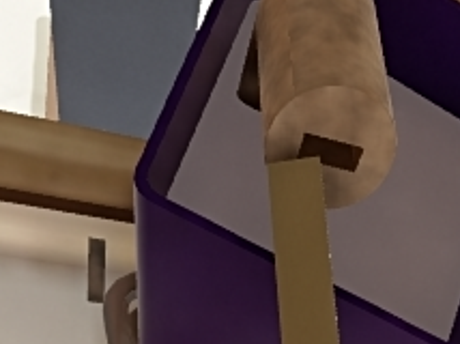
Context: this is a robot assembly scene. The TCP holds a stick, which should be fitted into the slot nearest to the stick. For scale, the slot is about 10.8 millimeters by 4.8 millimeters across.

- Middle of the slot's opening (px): [330, 153]
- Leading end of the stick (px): [294, 166]
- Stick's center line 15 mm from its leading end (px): [301, 242]
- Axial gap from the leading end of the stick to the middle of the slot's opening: 2.4 mm
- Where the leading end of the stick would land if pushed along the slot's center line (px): [293, 157]
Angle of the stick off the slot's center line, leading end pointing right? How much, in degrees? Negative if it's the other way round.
0
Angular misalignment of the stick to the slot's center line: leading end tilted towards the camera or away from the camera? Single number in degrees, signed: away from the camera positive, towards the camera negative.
-10
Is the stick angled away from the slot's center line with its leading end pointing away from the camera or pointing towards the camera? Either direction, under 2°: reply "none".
Towards
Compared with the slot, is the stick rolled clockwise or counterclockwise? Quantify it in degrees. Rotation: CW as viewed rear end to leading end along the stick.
24° counterclockwise
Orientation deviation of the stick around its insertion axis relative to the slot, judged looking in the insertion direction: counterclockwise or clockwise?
counterclockwise
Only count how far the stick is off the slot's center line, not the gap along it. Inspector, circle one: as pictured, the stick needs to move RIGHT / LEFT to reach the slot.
Right
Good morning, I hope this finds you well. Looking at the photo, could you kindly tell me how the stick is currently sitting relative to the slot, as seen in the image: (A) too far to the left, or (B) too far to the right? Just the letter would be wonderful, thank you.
A
